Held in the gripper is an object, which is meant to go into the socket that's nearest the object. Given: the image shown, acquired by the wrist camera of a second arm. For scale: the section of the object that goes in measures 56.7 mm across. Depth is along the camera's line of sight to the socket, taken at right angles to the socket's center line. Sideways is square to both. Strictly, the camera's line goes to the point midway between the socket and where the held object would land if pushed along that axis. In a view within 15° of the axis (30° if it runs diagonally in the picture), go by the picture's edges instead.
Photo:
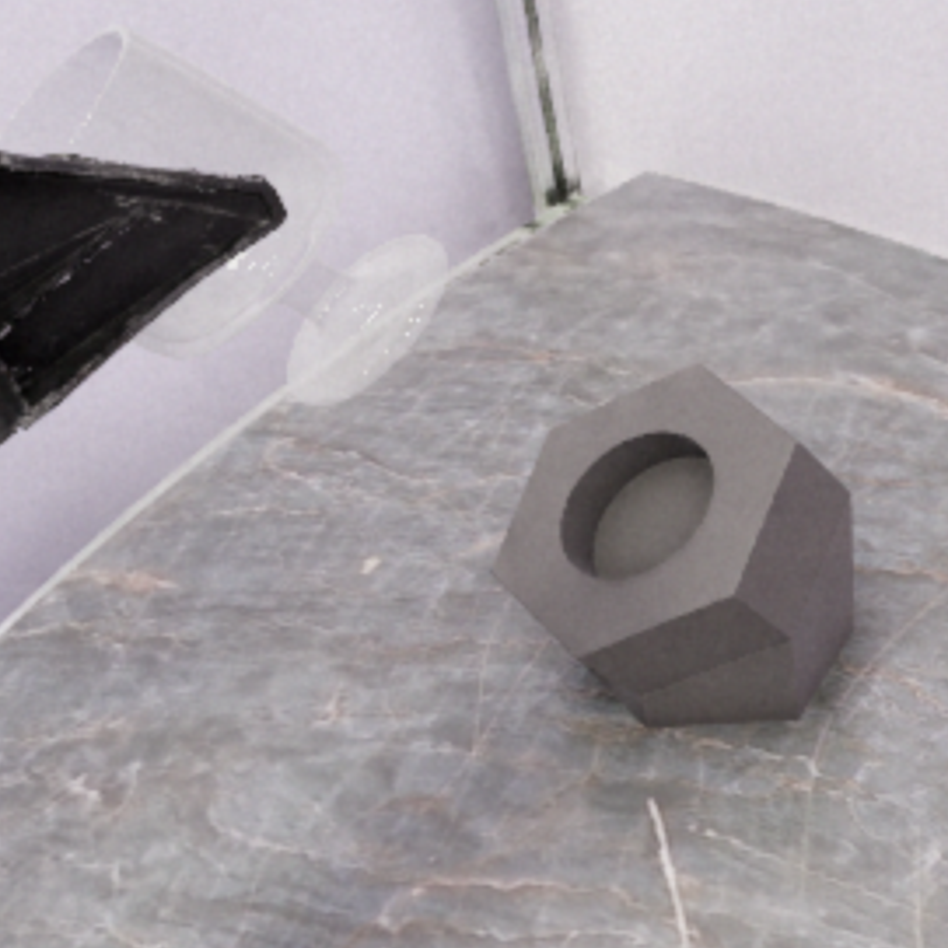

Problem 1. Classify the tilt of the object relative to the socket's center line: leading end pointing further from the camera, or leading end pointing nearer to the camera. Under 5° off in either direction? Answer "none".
Nearer

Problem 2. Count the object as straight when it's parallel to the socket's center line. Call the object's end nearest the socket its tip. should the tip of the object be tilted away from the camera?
yes

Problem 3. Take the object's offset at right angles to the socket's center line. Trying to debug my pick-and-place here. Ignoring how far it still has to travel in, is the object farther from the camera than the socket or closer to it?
Closer

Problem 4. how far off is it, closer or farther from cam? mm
closer, 6.6 mm
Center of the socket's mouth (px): (635, 504)
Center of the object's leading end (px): (371, 323)
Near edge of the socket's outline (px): (686, 542)
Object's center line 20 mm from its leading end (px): (317, 291)
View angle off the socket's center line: 43°
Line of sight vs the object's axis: 62°
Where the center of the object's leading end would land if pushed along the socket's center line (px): (648, 510)
